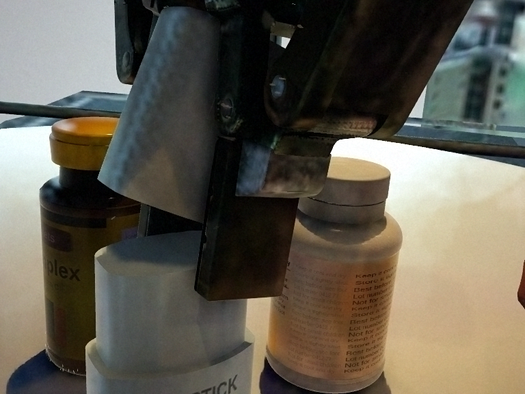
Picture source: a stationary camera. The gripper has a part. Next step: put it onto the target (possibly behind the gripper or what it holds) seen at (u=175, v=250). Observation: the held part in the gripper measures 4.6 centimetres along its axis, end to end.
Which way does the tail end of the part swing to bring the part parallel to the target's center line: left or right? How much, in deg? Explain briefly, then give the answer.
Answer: Leading end at [185, 210]
20 mm back along its center line: [214, 136]
If it were straight, that would be at [188, 132]
The difference has a component of 26.6 px right
At about 4.04 px/mm, that's 26.6 / 4.04 = 6.6 mm
Its tail end leans asin(6.6 / 20) = 19° that way, so its leading end points left
Answer: left, 19 degrees
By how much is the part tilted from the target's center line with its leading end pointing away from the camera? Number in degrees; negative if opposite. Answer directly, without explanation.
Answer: -12
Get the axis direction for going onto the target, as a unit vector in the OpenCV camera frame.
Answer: [-0.06, 0.95, 0.30]
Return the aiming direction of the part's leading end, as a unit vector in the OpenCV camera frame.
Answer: [-0.36, 0.93, 0.05]
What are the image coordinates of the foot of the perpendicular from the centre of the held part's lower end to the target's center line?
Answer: [176, 208]
